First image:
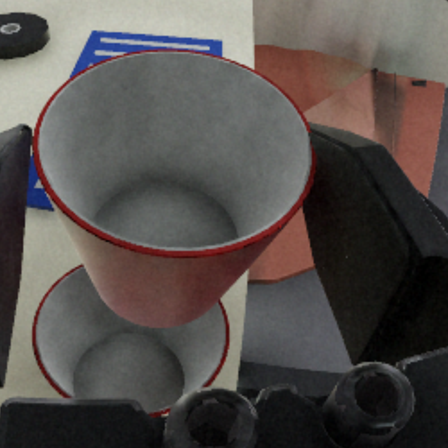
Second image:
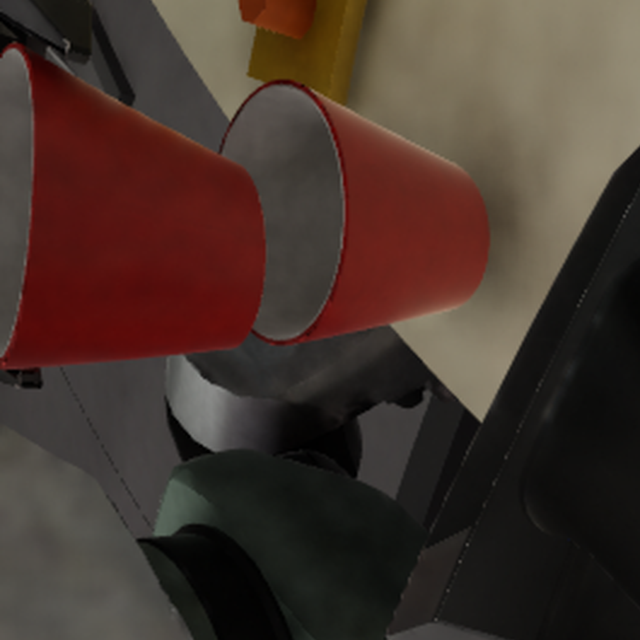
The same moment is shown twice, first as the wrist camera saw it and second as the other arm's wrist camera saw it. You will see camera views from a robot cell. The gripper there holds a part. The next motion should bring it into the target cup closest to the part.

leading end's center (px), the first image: (160, 267)
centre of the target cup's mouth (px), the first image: (131, 328)
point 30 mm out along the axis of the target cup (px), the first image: (133, 264)
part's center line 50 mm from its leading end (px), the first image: (176, 132)
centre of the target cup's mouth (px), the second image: (273, 211)
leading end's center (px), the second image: (227, 254)
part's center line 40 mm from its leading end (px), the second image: (42, 216)
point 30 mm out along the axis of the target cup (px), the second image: (153, 188)
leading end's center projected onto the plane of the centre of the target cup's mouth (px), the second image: (289, 263)
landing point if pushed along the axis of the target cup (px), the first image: (156, 299)
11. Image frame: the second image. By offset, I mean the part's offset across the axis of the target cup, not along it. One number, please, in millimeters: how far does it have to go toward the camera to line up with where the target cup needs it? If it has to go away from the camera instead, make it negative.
-6.9 mm
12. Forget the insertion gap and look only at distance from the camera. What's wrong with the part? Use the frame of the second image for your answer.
Too close to the camera.
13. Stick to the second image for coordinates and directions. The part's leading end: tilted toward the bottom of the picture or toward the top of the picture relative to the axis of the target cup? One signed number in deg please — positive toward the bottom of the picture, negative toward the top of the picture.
2
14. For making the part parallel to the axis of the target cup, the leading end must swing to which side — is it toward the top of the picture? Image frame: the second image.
yes
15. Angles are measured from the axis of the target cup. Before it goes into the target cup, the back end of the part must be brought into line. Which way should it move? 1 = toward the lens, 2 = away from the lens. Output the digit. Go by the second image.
1
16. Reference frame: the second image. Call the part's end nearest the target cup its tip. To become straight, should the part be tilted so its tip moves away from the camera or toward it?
It should be tilted so its tip moves away from the camera.
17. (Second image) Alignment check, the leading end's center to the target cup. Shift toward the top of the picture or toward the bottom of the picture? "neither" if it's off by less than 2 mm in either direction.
up
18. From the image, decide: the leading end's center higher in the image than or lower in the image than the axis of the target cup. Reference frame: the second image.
lower
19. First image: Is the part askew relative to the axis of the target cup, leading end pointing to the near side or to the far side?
far side
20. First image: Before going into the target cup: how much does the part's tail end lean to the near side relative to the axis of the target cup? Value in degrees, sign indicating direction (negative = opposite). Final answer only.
6
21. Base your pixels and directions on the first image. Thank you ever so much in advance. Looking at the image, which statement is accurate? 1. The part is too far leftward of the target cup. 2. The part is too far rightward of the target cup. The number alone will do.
2
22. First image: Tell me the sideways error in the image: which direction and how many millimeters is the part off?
Right, 6.4 mm
